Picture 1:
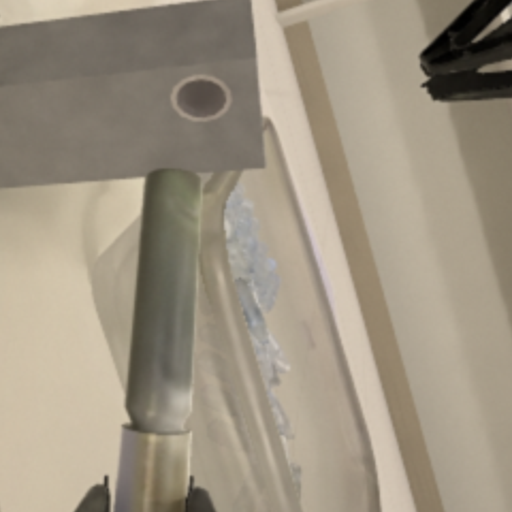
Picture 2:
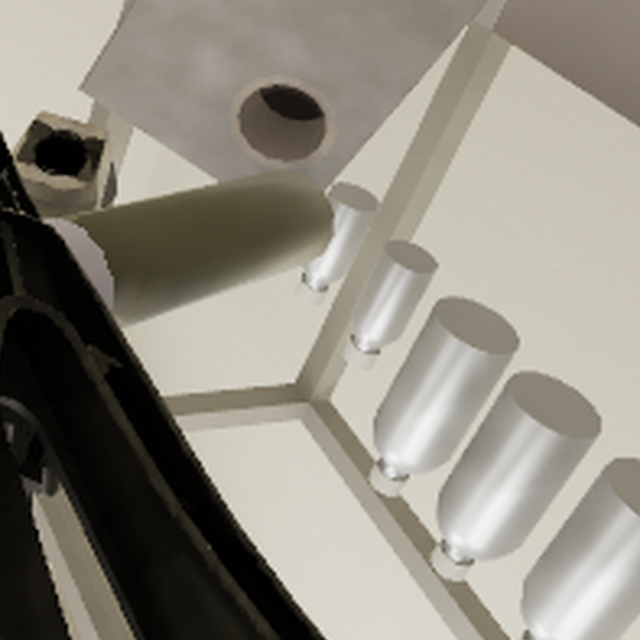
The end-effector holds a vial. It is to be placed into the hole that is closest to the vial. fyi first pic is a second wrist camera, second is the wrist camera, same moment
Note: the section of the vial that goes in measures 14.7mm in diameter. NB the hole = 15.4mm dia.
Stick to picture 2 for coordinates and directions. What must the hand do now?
Tilt the vial's tail end 22° right and 12° farther from the camera, pivoting on its leading end. Move the vial 7 mm left and 4 mm farther from the camera. Then push it straight in.

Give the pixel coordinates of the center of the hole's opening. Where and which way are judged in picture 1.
(201, 99)

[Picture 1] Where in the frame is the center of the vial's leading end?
(173, 175)

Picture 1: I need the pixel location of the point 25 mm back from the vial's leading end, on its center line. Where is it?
(166, 278)

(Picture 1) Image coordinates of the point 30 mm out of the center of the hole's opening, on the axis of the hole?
(199, 172)

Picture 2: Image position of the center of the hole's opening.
(281, 123)

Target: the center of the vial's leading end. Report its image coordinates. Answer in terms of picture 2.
(290, 216)

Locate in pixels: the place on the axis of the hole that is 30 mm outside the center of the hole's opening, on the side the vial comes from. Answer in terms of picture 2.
(245, 202)

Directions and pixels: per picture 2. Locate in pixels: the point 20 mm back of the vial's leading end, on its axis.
(221, 236)

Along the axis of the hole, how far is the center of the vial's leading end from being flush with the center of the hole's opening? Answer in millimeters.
35 mm

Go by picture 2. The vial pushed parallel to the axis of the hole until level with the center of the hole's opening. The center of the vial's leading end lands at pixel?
(327, 118)

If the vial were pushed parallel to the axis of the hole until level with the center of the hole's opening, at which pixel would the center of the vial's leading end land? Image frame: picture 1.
(180, 86)
